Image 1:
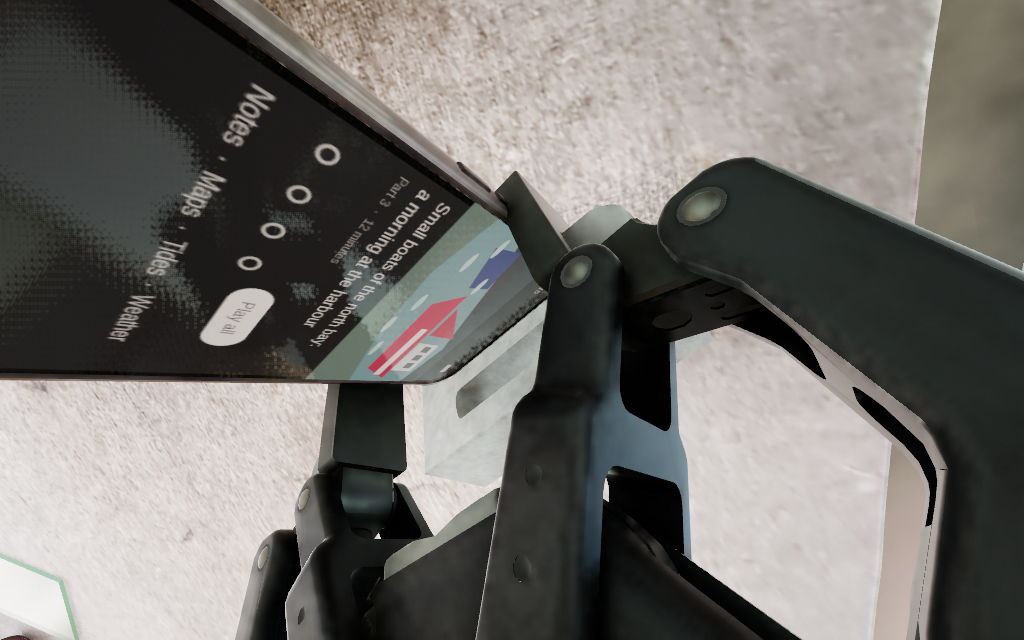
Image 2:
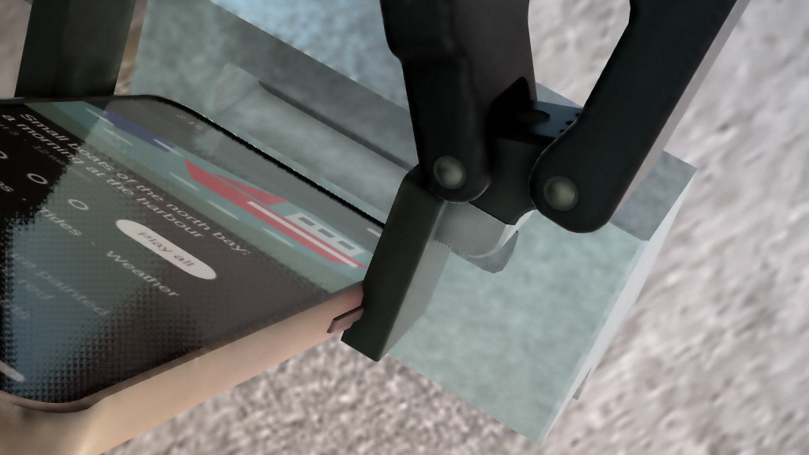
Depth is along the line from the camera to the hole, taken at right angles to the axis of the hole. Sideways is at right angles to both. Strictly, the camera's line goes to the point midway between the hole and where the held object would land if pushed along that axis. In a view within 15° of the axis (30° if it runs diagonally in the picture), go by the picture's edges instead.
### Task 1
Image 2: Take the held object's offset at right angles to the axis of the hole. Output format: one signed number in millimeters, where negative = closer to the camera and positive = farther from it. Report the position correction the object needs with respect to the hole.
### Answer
-5.4

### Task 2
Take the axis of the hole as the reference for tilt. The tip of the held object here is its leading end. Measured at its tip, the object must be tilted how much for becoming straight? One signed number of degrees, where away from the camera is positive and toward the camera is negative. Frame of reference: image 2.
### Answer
-20°

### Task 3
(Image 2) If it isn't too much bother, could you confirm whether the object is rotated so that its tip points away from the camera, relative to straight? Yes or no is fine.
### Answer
Yes

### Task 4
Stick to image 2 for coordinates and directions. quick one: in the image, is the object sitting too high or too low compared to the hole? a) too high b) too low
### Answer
a

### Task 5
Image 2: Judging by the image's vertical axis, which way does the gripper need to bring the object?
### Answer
Down

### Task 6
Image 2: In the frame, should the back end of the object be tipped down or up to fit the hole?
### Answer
down

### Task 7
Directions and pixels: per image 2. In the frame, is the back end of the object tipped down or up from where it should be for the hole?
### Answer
up
